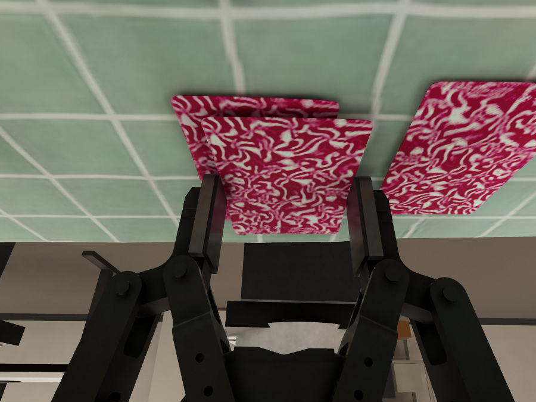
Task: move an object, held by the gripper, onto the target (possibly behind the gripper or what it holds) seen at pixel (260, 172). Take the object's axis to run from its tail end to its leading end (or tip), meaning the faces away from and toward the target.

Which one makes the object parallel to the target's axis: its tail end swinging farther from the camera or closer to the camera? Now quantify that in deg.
0.3 deg farther

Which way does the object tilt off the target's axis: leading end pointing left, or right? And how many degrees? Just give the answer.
0.5 deg right
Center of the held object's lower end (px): (286, 186)

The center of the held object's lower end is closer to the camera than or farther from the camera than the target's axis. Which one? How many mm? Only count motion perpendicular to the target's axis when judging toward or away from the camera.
2 mm farther

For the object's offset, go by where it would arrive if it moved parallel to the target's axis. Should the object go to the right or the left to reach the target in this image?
The left

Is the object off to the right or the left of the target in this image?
The right
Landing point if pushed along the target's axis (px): (286, 175)
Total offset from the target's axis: 12 mm
